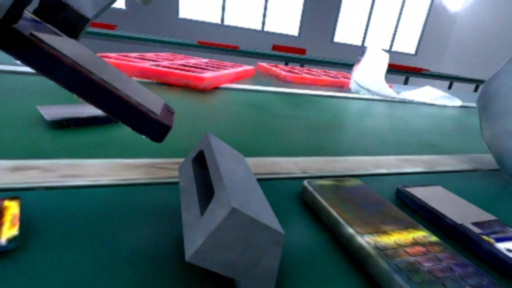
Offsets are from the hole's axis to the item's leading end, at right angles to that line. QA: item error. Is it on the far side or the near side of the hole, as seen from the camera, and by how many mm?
Far side, 4.1 mm

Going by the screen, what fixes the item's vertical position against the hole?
Bring it lower

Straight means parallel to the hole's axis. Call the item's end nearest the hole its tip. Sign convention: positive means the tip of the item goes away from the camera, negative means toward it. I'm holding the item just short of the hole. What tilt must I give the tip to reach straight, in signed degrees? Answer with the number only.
7
